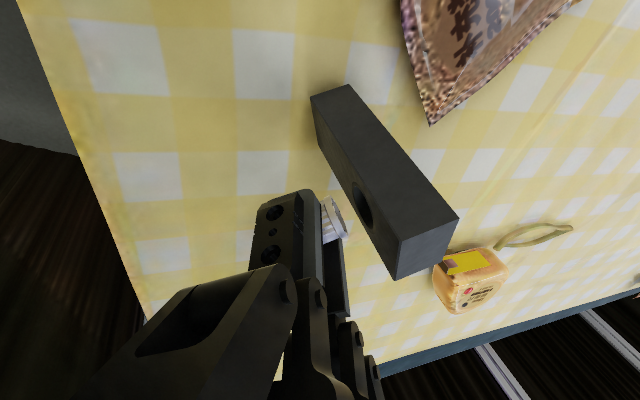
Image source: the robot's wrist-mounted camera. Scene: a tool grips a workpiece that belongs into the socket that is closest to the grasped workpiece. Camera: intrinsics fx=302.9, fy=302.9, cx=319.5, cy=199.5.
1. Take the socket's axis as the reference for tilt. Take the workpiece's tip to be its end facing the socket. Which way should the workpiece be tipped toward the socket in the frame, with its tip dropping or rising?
dropping
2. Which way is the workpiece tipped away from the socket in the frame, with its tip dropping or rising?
rising
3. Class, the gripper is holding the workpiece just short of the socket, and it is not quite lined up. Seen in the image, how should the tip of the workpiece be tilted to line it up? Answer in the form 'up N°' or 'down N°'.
down 3°
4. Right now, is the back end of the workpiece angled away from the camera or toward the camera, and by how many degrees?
Away from the camera, 15 degrees
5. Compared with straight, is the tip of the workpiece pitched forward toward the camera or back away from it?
The tip is pitched forward toward the camera.
